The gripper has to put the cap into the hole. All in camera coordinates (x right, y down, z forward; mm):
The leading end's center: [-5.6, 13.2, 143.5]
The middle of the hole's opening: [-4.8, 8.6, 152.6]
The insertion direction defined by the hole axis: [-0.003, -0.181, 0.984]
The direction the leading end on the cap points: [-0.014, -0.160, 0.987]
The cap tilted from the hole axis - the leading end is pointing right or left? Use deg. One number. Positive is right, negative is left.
-0.6
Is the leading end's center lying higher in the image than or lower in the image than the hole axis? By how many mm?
3 mm lower
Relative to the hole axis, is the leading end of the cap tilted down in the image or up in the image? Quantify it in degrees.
1.2° down
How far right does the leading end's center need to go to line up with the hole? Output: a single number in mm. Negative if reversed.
1
